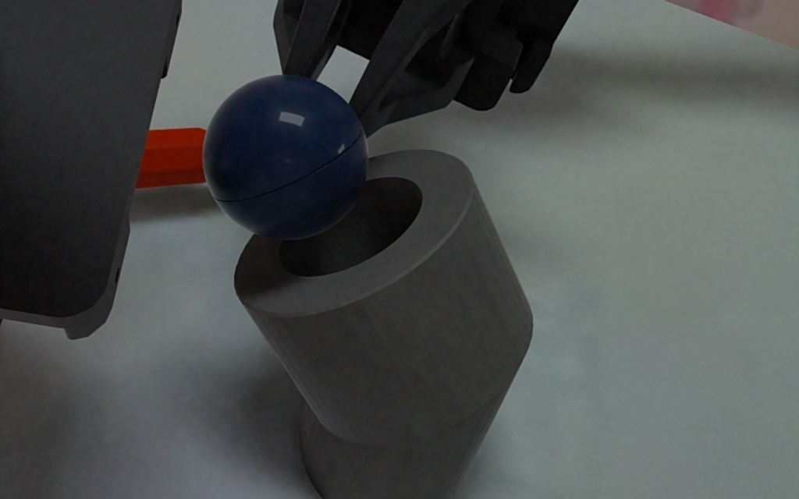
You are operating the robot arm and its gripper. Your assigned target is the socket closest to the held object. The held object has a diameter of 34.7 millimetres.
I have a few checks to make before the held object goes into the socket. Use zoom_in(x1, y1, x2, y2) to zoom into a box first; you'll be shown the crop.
zoom_in(120, 20, 520, 420)
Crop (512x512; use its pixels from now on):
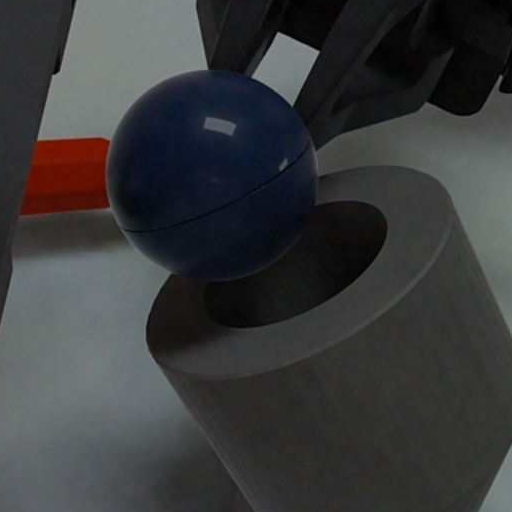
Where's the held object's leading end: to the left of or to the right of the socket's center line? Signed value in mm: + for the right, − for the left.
-6.0
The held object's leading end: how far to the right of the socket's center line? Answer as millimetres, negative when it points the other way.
-6.0
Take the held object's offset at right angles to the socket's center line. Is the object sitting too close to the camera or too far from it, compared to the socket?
Too close
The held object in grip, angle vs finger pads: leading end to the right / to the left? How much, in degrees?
right, 45.2°
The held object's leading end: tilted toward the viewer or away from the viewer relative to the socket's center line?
toward
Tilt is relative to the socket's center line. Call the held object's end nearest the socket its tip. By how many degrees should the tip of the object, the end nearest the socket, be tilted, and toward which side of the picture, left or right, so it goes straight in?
3.2° to the right
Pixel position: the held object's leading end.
(256, 264)
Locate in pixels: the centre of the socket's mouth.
(294, 261)
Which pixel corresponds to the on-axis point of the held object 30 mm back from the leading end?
(179, 108)
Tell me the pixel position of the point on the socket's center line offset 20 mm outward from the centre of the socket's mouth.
(242, 167)
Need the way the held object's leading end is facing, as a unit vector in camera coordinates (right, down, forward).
[0.37, 0.83, 0.41]
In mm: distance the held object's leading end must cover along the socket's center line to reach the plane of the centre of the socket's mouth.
4.0 mm
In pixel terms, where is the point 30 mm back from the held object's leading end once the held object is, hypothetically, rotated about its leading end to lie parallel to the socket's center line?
(172, 117)
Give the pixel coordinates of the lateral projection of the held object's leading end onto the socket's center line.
(284, 243)
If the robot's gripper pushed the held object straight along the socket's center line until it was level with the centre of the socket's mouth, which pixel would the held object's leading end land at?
(266, 282)
